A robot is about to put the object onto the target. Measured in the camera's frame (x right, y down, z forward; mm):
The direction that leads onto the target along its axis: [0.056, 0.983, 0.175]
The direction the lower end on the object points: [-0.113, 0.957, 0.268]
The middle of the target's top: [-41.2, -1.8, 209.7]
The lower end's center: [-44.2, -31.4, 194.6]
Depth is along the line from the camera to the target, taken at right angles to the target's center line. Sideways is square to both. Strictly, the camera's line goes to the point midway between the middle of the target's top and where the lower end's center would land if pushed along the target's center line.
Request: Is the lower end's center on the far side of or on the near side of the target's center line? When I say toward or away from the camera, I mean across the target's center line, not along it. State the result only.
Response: Near side
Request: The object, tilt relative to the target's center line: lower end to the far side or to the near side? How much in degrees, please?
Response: 7.6 degrees to the far side
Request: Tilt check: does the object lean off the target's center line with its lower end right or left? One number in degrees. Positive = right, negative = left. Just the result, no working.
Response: -8.3
